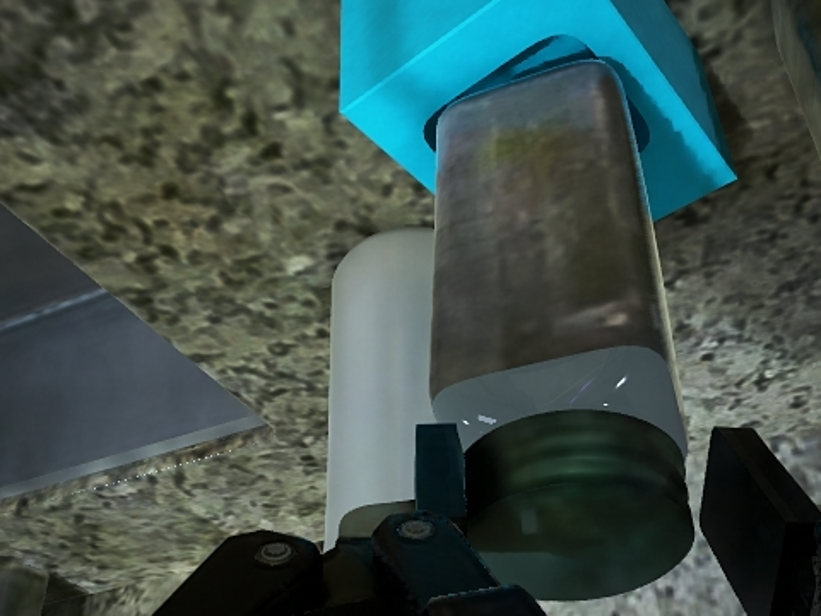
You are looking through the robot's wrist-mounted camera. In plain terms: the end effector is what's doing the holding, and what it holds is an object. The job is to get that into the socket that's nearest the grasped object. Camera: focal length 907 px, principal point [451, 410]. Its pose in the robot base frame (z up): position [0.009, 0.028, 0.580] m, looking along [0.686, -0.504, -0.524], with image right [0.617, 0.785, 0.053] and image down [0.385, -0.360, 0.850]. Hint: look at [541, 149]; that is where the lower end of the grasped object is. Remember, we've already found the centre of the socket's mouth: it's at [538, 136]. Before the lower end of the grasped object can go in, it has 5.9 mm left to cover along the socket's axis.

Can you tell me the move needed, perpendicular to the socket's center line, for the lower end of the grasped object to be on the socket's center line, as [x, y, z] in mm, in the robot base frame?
[0.3, -0.6, 0.0]

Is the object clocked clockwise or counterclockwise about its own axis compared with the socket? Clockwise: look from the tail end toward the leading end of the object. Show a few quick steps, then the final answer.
Across its leading end, its midline runs from [458, 174] to [629, 124]
Matched to the socket, that would run from [471, 194] to [618, 101]
So it's rolled about 19° clockwise
Answer: Clockwise

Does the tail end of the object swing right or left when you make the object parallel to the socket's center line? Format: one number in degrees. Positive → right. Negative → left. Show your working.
Leading end at [541, 149]
50 mm back along its center line: [558, 288]
If it were straight, that would be at [564, 302]
The difference has a component of 4.0 px left
At about 4.45 px/mm, that's 4.0 / 4.45 = 0.9 mm
Its tail end leans asin(0.9 / 50) = 1° that way, so its leading end points right
Answer: +1

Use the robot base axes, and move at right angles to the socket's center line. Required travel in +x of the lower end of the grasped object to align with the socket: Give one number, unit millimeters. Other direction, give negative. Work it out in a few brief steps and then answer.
Move right ≈ -0.4 mm, along [0.45, 0.89, 0.00]
Move away from the camera ≈ 0.6 mm, along [0.89, -0.45, 0.00]
x: -0.4 × 0.45 + 0.6 × 0.89 = 0.4 mm
Answer: +0.4

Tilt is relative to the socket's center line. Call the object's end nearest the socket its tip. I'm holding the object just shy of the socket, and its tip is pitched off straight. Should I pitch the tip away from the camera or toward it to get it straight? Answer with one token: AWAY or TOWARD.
TOWARD

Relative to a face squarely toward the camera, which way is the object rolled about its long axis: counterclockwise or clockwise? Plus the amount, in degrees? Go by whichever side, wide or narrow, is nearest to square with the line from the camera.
Counterclockwise, 9 degrees

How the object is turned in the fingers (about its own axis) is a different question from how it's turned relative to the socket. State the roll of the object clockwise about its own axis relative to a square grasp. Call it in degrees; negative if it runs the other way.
-22

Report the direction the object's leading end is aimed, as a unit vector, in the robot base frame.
[0.10, -0.03, -0.99]

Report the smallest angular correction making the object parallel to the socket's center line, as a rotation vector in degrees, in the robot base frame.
[2, 6, 0]

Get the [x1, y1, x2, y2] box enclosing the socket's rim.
[407, 19, 663, 227]

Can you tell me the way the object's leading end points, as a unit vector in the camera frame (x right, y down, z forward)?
[-0.01, -0.79, 0.61]

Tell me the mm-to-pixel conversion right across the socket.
3.9

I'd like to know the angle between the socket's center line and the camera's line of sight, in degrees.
42 degrees

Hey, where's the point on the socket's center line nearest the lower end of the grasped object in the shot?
[540, 151]

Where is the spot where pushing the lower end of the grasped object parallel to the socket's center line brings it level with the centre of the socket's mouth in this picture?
[539, 134]
